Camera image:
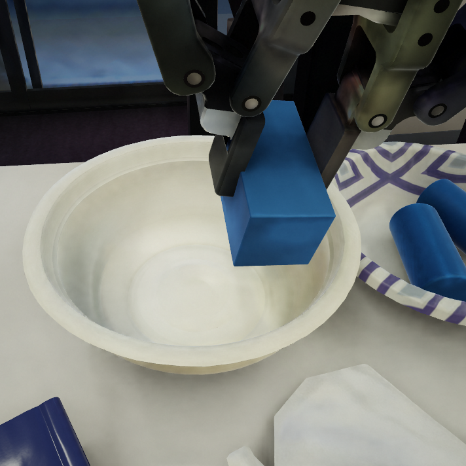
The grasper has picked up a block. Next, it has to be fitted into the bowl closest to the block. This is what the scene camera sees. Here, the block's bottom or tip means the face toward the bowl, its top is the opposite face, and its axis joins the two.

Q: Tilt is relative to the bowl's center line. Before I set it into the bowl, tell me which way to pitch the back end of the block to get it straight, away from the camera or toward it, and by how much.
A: Away from the camera by 10°

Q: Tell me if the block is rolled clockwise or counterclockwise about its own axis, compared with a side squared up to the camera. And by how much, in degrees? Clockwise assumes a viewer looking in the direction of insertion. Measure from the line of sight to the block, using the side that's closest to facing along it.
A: 25° counterclockwise

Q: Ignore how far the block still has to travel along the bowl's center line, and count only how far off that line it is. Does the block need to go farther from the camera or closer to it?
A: Farther from the camera, by 18 mm.

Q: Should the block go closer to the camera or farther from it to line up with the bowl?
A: Farther

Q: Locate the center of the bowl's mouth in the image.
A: (194, 220)

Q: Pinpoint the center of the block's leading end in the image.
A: (256, 204)

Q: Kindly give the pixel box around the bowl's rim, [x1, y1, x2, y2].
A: [42, 142, 342, 345]

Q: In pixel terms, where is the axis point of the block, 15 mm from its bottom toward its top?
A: (265, 179)

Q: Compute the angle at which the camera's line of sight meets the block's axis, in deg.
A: 43

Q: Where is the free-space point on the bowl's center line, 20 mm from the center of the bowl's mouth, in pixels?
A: (193, 186)

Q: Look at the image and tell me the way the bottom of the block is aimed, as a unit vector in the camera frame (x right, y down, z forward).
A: [-0.16, 0.62, 0.77]

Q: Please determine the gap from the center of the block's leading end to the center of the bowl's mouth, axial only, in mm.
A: 26

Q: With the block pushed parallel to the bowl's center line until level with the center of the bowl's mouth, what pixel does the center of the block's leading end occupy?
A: (252, 248)
